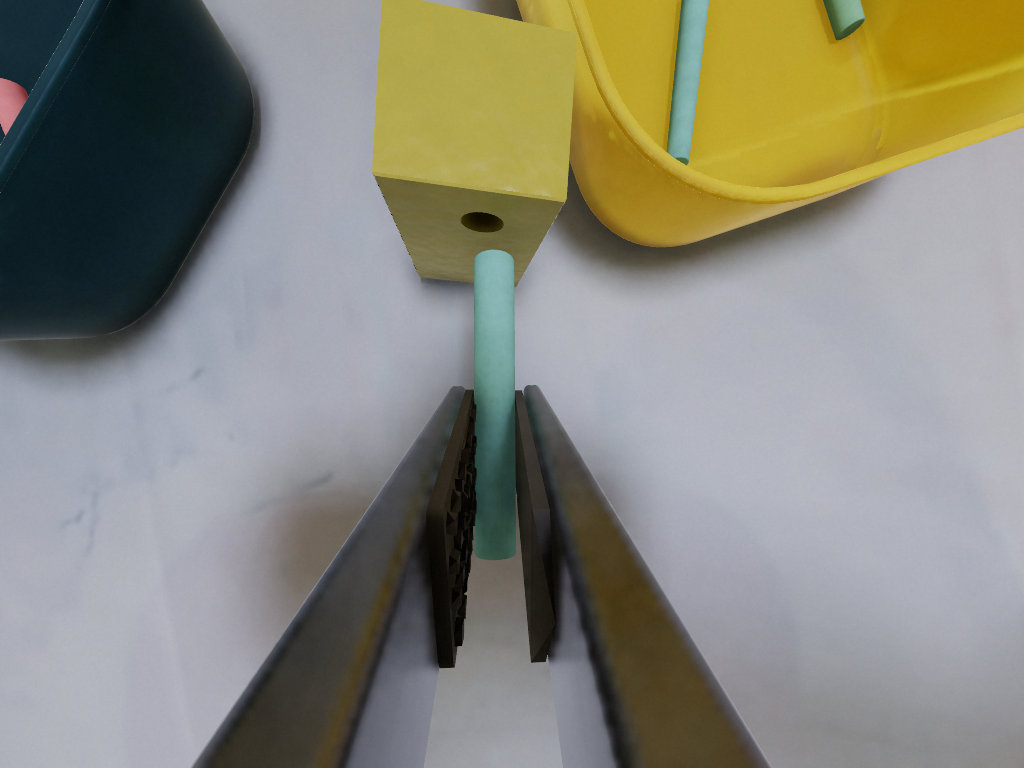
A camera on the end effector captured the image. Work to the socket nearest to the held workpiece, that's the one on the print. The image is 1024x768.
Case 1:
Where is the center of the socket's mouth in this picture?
(482, 222)
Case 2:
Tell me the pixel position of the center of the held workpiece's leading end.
(494, 260)
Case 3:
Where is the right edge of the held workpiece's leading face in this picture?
(514, 261)
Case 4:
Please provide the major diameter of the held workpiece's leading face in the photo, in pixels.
40
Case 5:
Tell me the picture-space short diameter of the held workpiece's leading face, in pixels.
23
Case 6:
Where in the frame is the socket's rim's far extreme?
(482, 232)
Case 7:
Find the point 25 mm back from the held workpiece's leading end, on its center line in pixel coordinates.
(494, 349)
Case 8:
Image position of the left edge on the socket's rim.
(460, 220)
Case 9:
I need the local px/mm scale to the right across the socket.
3.8
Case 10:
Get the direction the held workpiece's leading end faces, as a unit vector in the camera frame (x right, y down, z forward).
[-0.02, -0.98, 0.21]
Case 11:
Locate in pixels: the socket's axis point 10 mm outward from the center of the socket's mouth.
(479, 261)
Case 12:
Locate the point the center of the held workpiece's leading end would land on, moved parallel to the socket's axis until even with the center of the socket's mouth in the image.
(496, 227)
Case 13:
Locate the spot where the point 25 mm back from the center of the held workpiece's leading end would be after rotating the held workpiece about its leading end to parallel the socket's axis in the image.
(488, 353)
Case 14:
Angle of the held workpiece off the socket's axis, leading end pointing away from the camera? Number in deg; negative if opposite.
13
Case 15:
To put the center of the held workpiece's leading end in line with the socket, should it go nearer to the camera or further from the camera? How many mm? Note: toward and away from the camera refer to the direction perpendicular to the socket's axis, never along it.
1.6 mm nearer
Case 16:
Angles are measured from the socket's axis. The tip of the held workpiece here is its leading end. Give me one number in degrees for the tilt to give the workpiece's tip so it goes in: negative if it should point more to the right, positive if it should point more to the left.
-3°
